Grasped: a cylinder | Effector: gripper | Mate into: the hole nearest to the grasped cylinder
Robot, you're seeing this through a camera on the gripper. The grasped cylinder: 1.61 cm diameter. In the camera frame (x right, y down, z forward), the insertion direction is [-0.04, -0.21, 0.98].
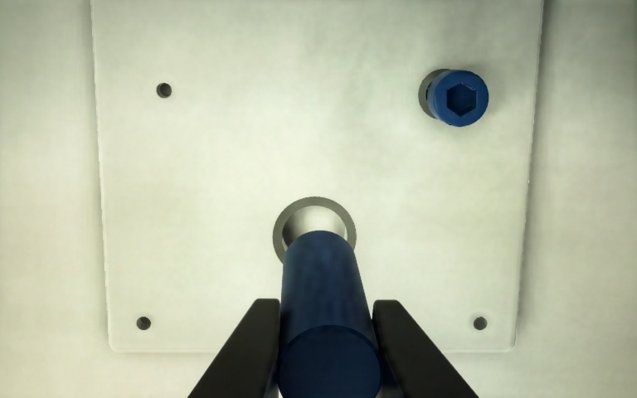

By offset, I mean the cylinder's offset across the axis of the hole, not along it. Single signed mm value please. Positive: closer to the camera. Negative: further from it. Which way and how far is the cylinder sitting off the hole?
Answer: 2
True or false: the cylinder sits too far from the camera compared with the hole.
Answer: False
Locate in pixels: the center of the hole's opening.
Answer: (314,237)
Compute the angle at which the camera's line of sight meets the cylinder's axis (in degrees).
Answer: 20 deg
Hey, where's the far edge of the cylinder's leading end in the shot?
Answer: (323,298)
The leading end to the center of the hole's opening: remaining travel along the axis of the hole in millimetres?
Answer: 28 mm
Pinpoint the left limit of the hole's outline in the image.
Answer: (281,241)
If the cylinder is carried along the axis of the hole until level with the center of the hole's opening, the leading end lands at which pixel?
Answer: (315,231)
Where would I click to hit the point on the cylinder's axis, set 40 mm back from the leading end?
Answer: (327,348)
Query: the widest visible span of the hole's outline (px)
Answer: 65 px
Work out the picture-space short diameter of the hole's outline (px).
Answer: 62 px
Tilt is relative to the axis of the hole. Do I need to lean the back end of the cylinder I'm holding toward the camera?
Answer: Yes.
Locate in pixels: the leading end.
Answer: (319,264)
